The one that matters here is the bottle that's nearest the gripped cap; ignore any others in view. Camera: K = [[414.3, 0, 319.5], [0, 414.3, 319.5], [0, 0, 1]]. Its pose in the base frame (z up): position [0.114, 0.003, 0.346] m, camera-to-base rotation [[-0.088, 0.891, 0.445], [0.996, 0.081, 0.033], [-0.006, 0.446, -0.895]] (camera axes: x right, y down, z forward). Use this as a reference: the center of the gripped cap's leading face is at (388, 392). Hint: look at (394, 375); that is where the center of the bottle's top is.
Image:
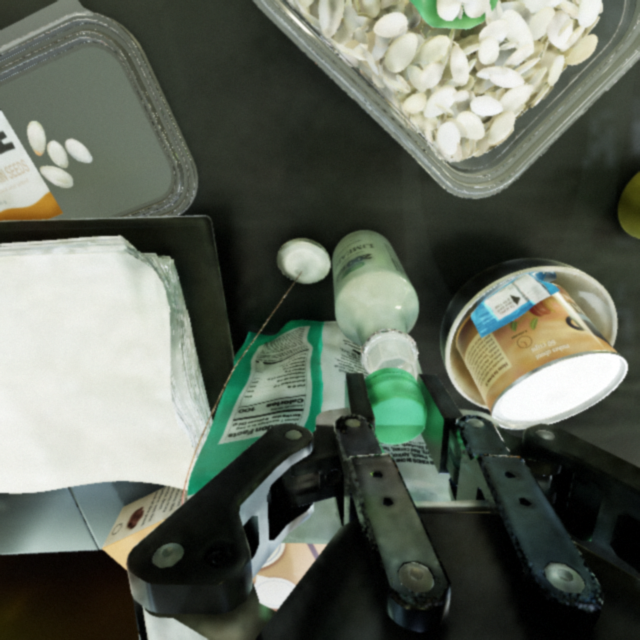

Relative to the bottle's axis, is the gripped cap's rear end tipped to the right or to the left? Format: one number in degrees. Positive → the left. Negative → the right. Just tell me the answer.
0
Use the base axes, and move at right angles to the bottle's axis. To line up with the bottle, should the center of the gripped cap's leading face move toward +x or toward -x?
-x
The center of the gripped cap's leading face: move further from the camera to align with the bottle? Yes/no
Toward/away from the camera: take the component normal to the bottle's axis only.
no
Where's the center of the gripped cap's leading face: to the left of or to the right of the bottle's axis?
left
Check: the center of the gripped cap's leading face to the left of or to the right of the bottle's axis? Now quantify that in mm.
4.2 mm left
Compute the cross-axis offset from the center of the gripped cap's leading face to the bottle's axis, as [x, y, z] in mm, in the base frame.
[-3.7, 3.0, 0.0]
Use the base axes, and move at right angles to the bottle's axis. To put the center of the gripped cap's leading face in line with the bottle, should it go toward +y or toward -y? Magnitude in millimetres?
3.0 mm +y
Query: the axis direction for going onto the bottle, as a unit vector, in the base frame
[0.00, 0.00, -1.00]
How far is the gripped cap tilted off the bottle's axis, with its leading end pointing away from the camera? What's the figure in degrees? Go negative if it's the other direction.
-1
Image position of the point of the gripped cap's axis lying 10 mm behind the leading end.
(392, 407)
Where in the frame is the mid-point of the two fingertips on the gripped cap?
(388, 394)
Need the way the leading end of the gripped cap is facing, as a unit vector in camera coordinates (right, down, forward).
[-0.01, -0.47, 0.88]
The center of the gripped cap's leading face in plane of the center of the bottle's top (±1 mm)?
no
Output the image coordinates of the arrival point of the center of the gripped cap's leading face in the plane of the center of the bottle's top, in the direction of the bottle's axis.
(386, 382)
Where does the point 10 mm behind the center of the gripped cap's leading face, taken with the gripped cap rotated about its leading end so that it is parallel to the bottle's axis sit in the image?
(392, 407)
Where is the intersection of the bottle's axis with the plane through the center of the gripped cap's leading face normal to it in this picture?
(397, 385)
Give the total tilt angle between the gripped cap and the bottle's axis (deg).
1
